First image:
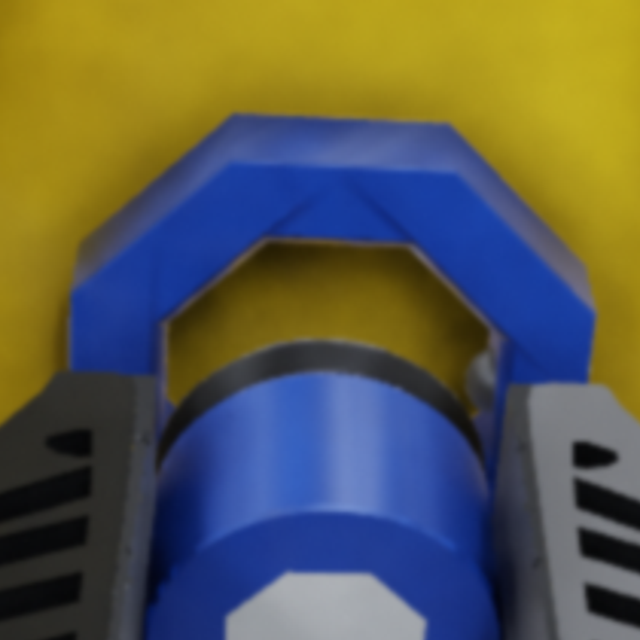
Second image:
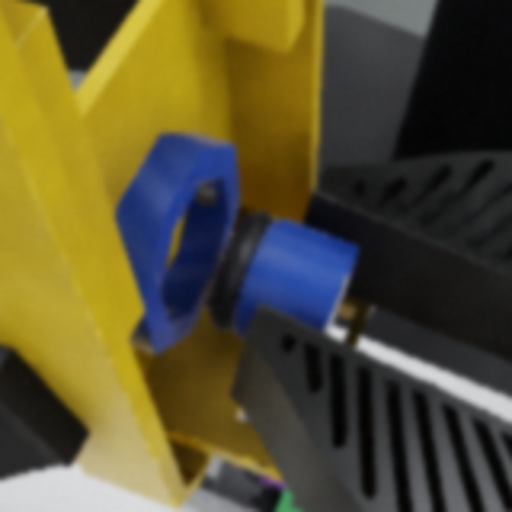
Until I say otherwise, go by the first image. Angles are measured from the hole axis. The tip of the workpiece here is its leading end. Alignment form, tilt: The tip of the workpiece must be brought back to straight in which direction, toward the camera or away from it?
The tip must be brought back 6° away from the camera.
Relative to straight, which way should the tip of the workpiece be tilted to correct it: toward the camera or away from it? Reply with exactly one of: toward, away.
away
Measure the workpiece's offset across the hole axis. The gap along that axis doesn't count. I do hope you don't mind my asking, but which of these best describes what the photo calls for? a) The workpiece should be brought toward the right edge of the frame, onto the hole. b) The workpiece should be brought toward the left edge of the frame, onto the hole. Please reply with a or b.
a
